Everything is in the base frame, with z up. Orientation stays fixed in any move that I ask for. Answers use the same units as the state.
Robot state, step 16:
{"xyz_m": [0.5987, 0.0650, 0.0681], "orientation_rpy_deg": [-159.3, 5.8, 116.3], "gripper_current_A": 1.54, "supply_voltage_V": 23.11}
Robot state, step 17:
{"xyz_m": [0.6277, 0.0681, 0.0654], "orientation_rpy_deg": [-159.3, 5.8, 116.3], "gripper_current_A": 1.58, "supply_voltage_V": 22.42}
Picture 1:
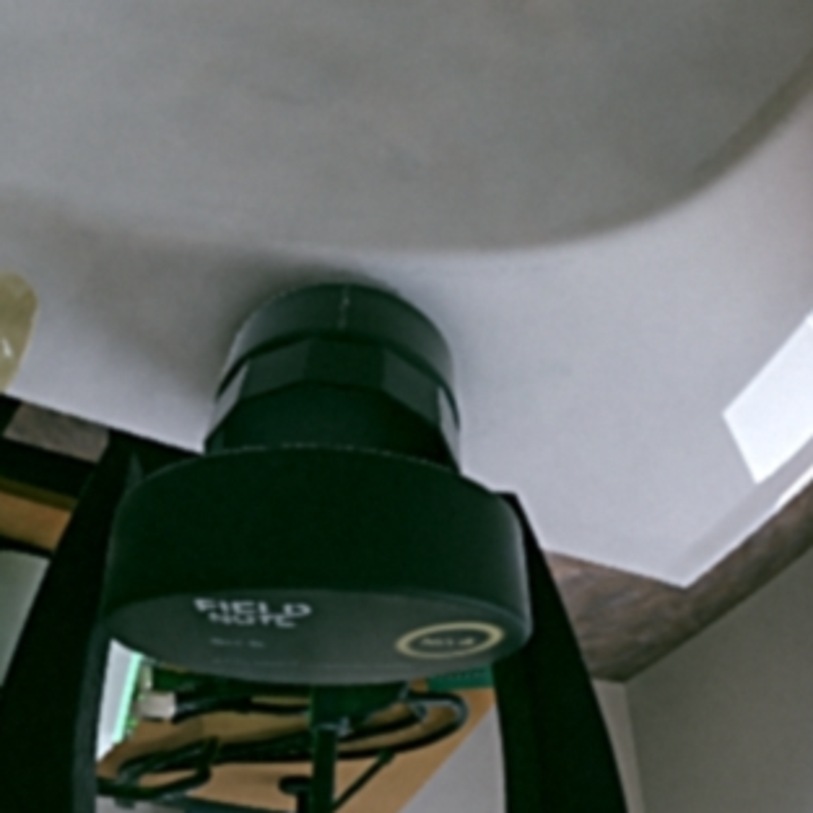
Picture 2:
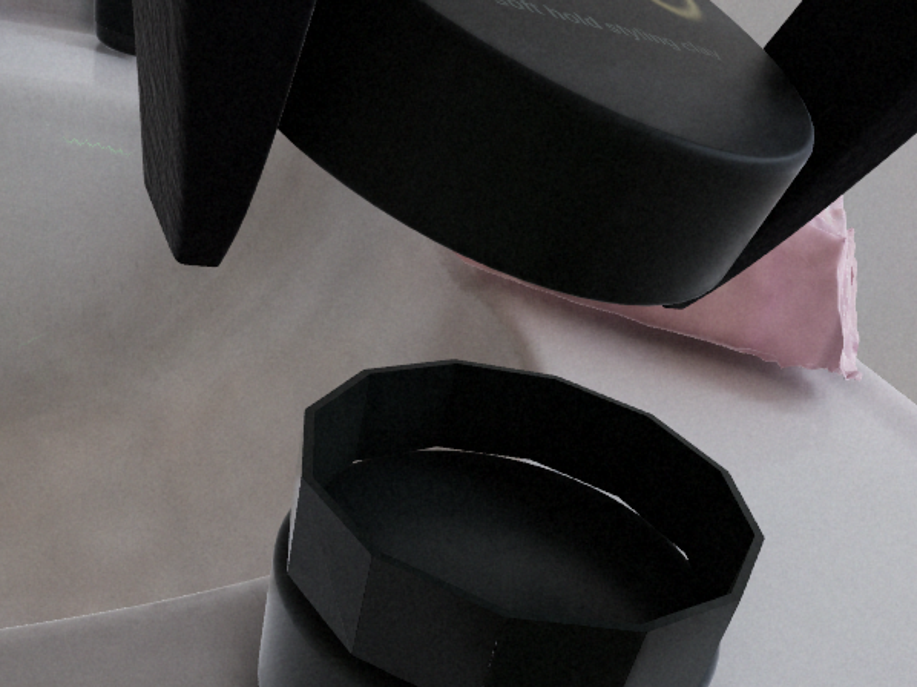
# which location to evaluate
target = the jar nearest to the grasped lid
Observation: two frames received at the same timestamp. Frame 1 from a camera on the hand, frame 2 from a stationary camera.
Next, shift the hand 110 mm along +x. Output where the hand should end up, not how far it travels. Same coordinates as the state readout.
[0.7377, 0.0681, 0.0654]

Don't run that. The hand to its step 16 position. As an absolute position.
[0.5987, 0.0650, 0.0681]

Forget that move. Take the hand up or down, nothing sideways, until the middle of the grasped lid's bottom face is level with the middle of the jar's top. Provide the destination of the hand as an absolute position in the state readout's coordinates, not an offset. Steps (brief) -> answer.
Now at [0.6277, 0.0681, 0.0654]
Move by [0.0000, 0.0000, -0.0380]
x: 0.6277 + 0.0000 = 0.6277
y: 0.0681 + 0.0000 = 0.0681
z: 0.0654 - 0.0380 = 0.0274
Answer: [0.6277, 0.0681, 0.0274]
